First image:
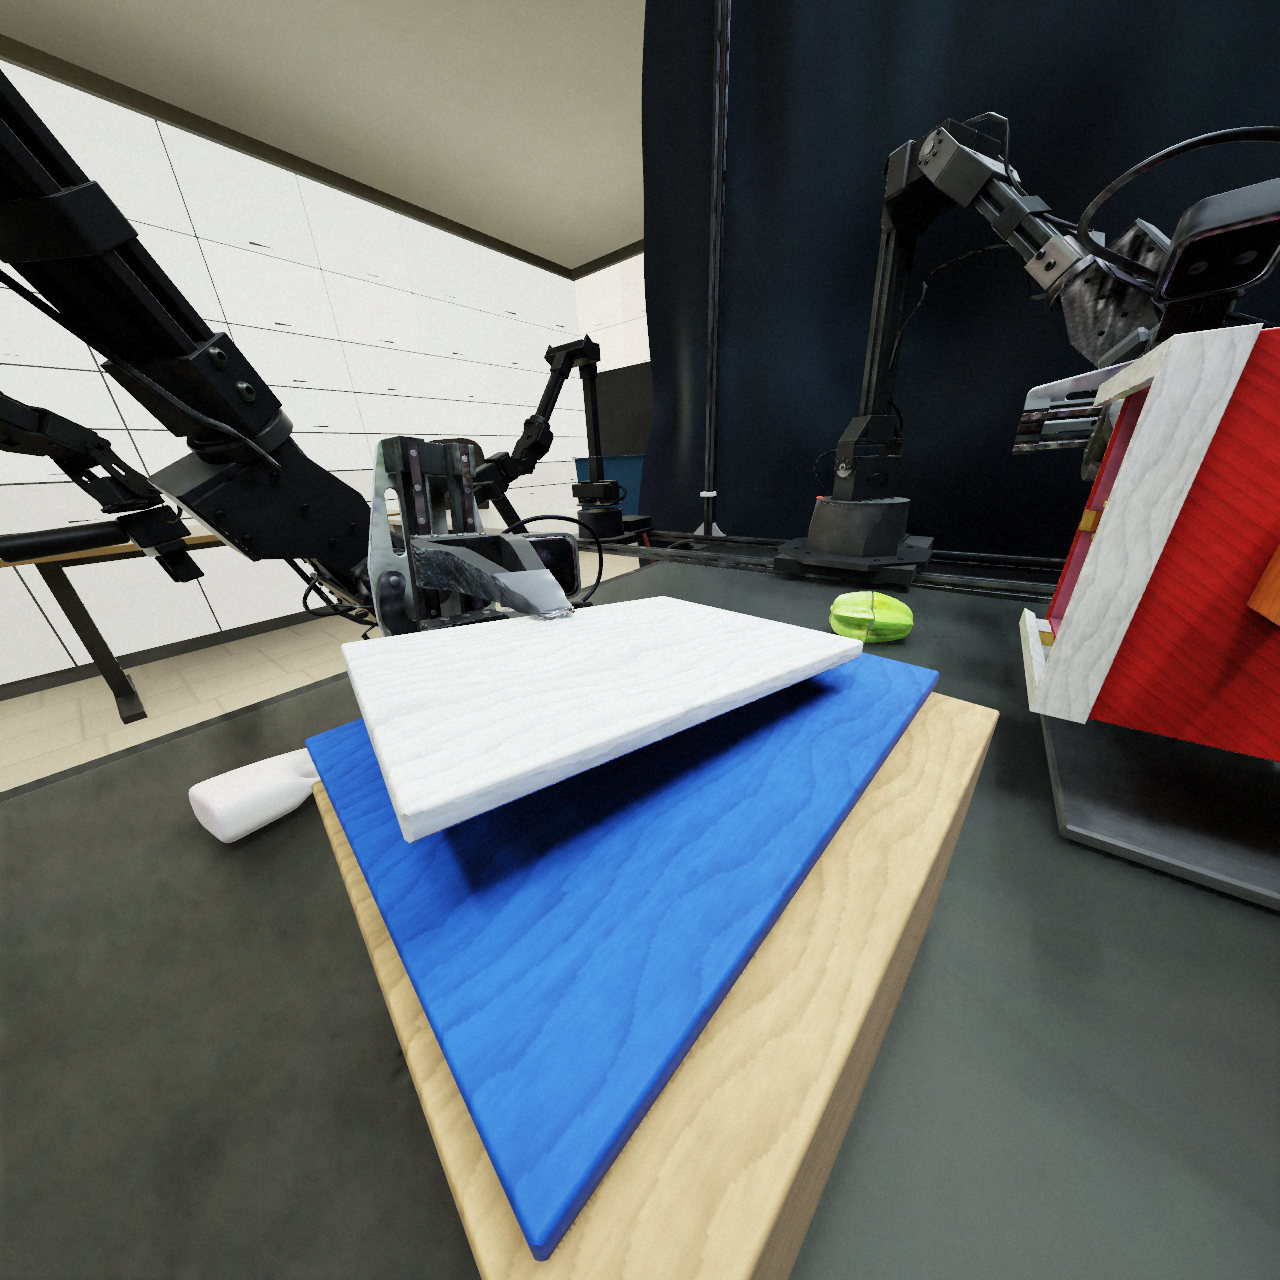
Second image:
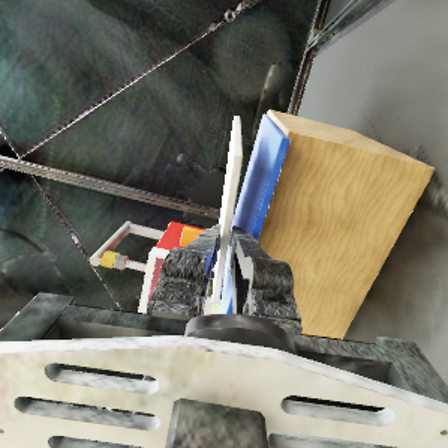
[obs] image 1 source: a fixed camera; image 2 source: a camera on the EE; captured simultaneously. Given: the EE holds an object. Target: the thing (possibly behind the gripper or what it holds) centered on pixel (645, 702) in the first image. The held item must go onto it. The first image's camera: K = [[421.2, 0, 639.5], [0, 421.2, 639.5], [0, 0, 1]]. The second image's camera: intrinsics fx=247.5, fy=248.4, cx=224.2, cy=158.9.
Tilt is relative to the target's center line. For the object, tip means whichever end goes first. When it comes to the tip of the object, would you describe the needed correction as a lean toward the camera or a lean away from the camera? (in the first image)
Away
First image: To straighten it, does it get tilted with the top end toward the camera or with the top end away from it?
Top toward
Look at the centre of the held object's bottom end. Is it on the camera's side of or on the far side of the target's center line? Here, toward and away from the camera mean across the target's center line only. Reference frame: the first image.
far side
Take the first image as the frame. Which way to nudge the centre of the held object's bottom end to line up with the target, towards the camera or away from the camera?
towards
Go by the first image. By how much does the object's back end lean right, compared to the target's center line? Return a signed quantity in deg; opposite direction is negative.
3.3
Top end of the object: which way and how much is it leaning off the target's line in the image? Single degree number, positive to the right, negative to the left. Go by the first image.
3.3°
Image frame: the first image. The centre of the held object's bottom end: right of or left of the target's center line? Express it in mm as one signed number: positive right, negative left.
-11
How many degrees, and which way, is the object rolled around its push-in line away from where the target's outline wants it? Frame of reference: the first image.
6.8° clockwise.
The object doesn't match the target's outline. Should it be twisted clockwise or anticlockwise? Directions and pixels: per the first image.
anticlockwise
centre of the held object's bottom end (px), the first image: (607, 659)
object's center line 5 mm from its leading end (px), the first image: (607, 644)
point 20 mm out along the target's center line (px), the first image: (642, 646)
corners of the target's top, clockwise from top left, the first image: (300, 738), (665, 602), (942, 670), (531, 1264)
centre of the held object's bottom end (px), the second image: (230, 202)
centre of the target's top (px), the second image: (244, 207)
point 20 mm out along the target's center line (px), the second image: (223, 202)
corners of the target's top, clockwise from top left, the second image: (263, 113), (282, 136), (218, 338), (227, 239)
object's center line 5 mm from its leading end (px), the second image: (224, 201)
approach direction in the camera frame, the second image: [0.97, 0.25, 0.01]
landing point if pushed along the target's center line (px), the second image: (246, 206)
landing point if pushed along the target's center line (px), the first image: (611, 699)
